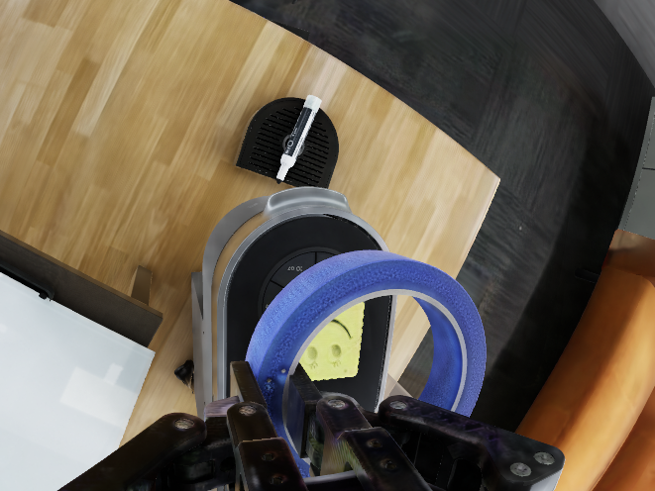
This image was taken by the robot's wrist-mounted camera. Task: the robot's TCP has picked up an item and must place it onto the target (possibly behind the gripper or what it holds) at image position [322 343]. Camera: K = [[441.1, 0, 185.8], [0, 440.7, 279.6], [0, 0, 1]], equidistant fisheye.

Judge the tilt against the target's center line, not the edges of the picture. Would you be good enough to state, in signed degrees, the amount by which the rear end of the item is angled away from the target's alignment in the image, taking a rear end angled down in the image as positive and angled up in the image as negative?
-2.8°

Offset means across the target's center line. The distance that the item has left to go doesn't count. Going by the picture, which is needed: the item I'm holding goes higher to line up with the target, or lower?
lower

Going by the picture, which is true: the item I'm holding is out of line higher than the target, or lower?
higher

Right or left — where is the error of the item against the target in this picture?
Left

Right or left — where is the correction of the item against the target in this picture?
Right
